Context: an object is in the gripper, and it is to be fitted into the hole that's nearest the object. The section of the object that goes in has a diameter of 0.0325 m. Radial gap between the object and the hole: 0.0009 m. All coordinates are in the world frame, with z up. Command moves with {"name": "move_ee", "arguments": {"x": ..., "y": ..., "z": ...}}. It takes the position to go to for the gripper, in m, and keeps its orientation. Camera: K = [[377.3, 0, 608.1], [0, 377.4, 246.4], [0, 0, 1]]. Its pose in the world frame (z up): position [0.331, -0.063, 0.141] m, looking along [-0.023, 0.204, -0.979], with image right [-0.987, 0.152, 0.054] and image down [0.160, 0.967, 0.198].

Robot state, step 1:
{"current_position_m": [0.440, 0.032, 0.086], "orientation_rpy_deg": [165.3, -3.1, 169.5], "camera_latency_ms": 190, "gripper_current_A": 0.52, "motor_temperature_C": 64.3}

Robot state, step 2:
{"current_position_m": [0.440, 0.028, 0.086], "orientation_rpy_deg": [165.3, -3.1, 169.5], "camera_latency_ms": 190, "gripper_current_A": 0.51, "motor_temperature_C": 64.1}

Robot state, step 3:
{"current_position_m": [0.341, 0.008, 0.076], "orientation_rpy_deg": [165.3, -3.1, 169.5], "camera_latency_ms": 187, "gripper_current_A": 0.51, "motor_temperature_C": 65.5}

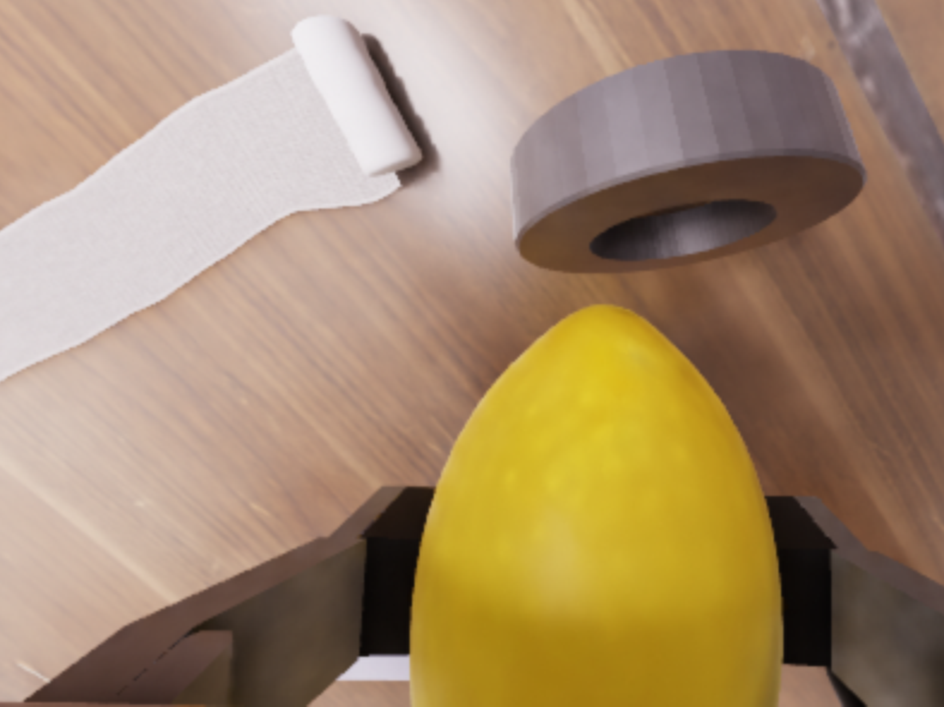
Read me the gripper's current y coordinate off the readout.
0.008
